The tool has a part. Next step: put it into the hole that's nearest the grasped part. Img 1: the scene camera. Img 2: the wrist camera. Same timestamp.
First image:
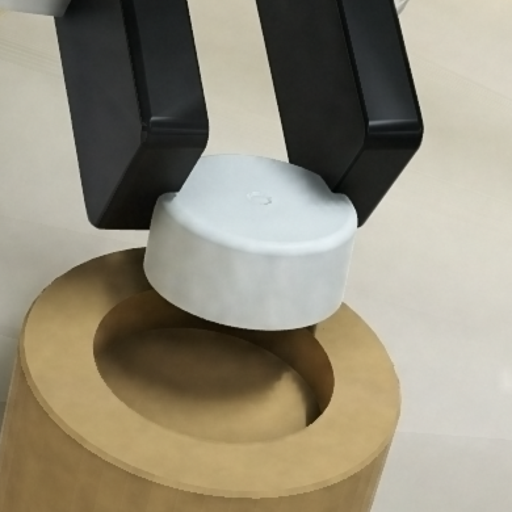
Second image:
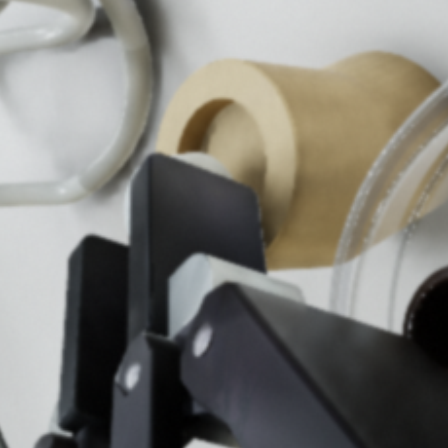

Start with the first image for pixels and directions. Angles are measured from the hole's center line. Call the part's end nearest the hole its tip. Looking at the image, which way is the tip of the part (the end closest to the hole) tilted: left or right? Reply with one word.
right

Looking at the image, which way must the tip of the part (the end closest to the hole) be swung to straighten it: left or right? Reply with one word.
left

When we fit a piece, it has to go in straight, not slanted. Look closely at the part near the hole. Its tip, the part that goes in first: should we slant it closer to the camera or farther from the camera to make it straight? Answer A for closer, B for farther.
B

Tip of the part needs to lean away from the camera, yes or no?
Yes

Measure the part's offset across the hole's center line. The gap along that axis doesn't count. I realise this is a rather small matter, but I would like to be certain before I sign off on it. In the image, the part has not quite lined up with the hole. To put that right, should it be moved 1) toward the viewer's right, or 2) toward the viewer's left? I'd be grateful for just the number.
2

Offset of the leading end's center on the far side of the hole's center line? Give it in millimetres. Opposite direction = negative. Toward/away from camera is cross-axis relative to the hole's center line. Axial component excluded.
8.4

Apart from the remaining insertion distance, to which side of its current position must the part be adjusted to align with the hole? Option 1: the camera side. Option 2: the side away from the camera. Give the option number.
1
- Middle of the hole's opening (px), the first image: [215, 361]
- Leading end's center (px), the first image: [244, 278]
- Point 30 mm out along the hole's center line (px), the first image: [272, 134]
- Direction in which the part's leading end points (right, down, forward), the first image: [-0.23, 0.87, 0.45]
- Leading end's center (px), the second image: [200, 210]
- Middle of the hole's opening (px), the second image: [218, 166]
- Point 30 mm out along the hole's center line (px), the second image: [87, 162]
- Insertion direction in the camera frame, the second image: [0.81, 0.00, 0.59]
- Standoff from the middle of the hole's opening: 5.4 mm
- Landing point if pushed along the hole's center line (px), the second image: [221, 210]
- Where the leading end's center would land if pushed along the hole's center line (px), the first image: [234, 317]

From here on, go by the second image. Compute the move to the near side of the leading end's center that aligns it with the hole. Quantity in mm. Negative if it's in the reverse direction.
-1.1

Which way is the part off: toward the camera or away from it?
Toward the camera, 1.1 mm.
